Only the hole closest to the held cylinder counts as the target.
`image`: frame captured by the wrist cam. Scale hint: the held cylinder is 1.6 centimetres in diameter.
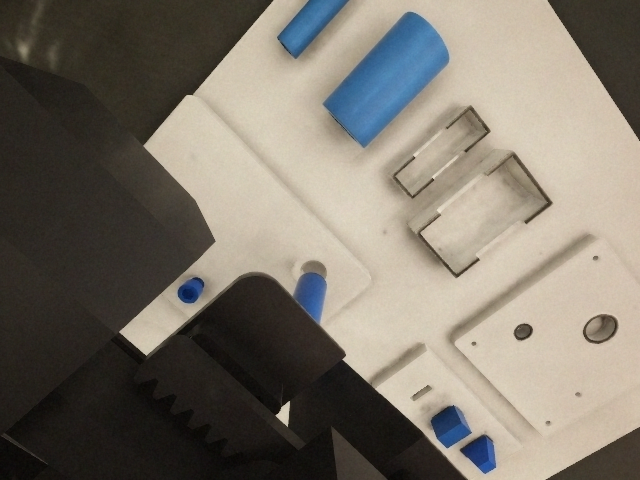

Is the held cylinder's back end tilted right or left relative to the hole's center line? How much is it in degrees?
5° left

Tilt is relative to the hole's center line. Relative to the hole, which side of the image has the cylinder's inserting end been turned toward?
Right

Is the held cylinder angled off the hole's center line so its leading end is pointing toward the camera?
Yes

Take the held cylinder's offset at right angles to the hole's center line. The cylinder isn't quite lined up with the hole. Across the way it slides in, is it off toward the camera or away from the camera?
toward

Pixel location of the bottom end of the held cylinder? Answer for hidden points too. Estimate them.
(312, 285)

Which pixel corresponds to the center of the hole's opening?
(313, 273)

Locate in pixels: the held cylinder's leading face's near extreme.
(313, 272)

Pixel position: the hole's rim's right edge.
(326, 274)

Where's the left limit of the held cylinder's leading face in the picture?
(297, 282)

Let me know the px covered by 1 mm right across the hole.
1.6

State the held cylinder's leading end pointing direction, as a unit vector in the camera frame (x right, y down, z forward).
[0.12, -0.40, 0.91]

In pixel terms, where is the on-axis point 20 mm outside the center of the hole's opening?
(311, 287)

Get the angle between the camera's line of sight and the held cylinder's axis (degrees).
32

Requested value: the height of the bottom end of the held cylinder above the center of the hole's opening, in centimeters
3.1

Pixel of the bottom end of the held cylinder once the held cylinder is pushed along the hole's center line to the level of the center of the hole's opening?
(314, 263)

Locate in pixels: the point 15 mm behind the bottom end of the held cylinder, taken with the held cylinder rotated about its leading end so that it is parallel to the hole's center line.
(310, 298)

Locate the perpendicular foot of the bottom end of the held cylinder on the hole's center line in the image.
(310, 295)
